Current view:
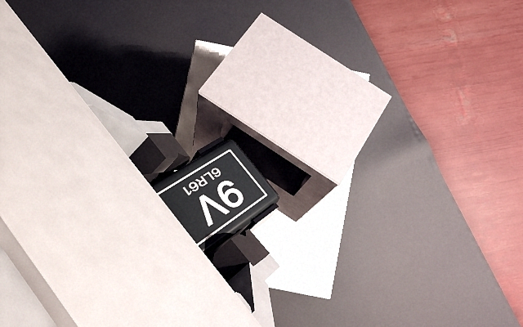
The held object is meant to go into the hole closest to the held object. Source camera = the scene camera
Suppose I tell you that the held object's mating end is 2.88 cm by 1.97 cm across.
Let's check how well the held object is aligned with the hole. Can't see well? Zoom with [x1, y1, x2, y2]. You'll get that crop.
[120, 60, 360, 300]
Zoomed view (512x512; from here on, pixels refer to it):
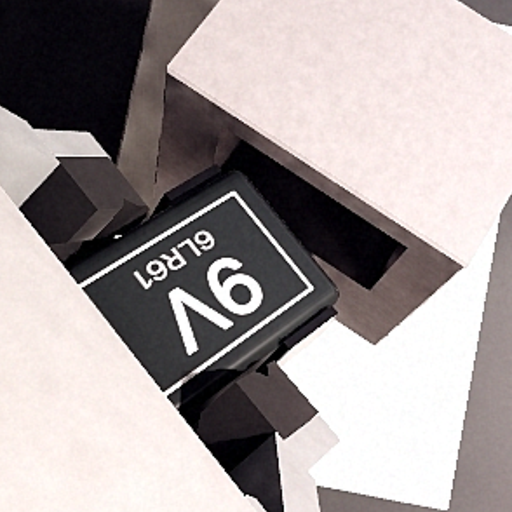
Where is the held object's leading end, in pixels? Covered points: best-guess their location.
(275,251)
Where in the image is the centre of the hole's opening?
(300,213)
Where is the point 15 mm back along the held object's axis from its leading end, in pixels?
(204,299)
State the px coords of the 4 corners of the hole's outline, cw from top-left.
(221,125), (407,247), (369,290), (207,184)
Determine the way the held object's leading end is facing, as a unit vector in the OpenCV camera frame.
[0.70, -0.46, 0.55]
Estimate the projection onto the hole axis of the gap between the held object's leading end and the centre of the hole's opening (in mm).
7.7 mm
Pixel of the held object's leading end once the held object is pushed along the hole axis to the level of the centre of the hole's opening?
(301,214)
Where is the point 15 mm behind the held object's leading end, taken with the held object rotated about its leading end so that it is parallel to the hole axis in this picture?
(223,328)
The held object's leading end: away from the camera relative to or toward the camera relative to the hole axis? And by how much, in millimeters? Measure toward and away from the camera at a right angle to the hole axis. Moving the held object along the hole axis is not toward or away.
0.0 mm
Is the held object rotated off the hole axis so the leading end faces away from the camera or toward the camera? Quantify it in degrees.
away, 13.6°
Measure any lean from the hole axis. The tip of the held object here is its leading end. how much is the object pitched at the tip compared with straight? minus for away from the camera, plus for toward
-13.6°
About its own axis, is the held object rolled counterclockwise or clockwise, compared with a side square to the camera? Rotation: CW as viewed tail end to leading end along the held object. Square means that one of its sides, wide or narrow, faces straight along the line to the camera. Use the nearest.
counterclockwise
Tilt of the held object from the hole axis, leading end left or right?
right
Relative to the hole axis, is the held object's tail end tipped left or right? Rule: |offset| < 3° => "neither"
left
